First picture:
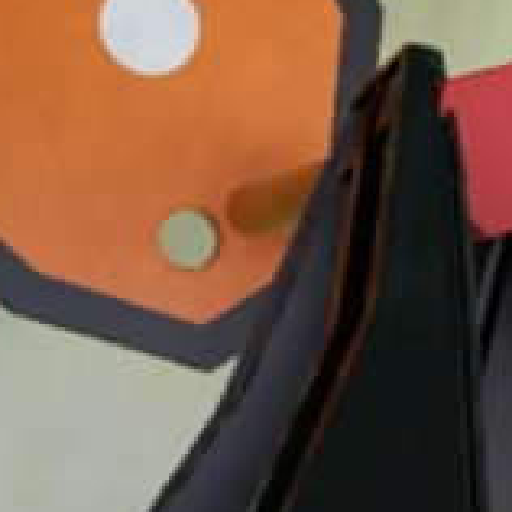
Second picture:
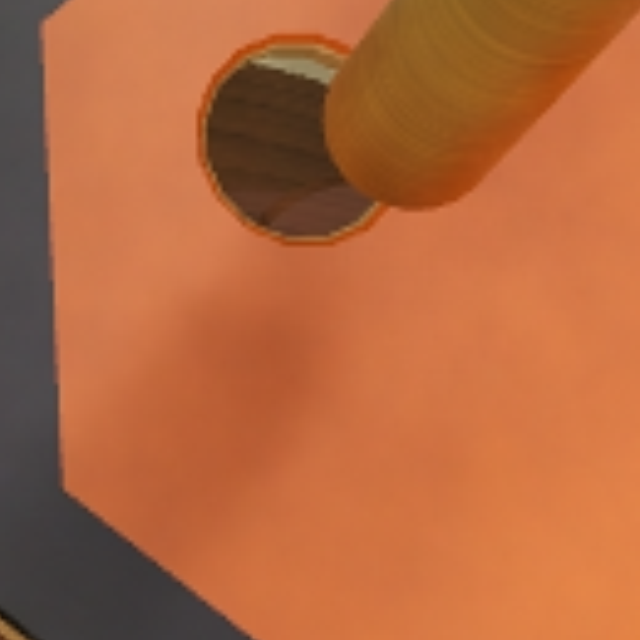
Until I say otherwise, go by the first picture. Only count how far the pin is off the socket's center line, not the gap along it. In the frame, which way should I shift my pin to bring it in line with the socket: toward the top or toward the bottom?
bottom
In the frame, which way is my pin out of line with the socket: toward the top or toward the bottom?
top
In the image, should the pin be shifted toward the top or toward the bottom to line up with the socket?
Toward the bottom
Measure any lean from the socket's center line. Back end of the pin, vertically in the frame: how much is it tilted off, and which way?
4°, down
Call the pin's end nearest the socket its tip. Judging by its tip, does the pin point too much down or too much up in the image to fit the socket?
up
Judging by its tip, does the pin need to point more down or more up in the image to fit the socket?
down
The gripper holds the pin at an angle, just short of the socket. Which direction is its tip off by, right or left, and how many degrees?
Left, 3 degrees
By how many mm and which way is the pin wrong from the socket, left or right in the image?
4.4 mm right
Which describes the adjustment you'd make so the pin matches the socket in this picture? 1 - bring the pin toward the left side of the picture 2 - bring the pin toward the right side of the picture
1
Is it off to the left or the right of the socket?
right
